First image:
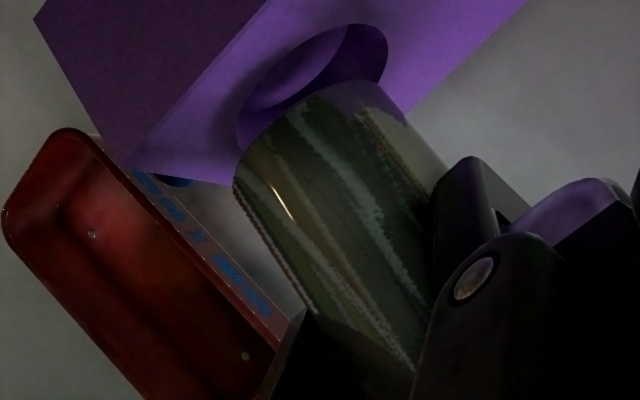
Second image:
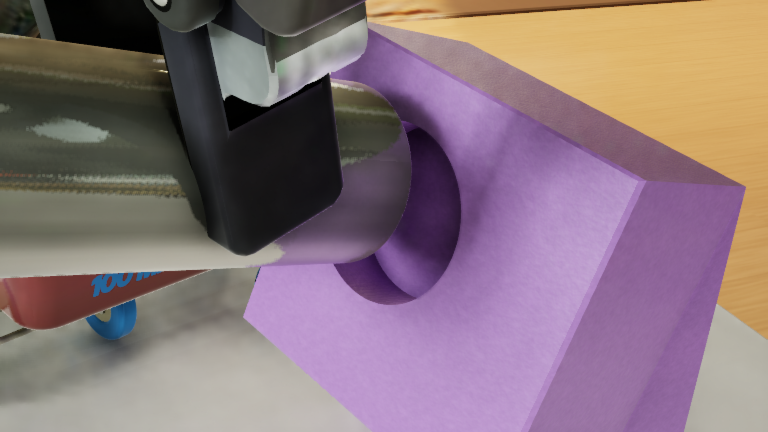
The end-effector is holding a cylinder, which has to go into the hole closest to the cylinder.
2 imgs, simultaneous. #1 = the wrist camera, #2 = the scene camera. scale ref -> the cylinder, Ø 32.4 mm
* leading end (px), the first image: (309, 145)
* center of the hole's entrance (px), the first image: (314, 96)
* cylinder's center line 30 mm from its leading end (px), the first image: (410, 281)
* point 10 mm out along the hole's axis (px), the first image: (344, 134)
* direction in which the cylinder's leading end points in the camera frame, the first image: [-0.55, -0.76, 0.35]
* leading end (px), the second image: (344, 172)
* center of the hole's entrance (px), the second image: (387, 212)
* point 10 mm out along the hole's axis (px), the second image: (350, 211)
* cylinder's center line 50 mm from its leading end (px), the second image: (103, 161)
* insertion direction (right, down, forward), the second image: [0.66, 0.00, 0.75]
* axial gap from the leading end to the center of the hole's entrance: 9.4 mm
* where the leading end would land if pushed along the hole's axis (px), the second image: (379, 174)
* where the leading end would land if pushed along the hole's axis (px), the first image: (282, 109)

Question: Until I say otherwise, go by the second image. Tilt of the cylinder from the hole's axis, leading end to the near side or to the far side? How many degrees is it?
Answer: 0°

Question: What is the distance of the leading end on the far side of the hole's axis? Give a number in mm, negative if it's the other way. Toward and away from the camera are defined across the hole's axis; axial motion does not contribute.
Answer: 2.2

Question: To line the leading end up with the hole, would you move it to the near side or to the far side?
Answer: near side

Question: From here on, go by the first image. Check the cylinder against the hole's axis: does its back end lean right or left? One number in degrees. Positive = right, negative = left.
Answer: 0

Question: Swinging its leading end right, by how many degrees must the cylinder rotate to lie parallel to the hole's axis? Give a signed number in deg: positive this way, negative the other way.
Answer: 0
